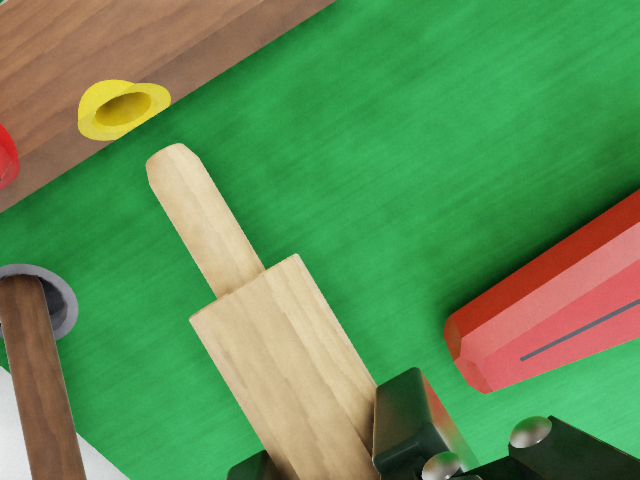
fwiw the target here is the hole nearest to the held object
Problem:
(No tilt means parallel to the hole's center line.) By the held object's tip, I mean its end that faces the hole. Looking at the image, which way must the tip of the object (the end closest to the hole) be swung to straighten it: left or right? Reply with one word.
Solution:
right
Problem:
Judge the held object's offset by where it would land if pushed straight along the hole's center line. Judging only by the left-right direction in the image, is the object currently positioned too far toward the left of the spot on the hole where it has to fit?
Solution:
No
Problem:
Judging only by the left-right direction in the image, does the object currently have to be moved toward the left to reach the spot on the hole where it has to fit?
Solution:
Yes
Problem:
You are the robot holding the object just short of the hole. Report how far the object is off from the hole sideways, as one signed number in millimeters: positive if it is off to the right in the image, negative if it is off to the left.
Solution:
+2.6 mm
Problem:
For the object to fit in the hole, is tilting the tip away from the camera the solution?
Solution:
Yes
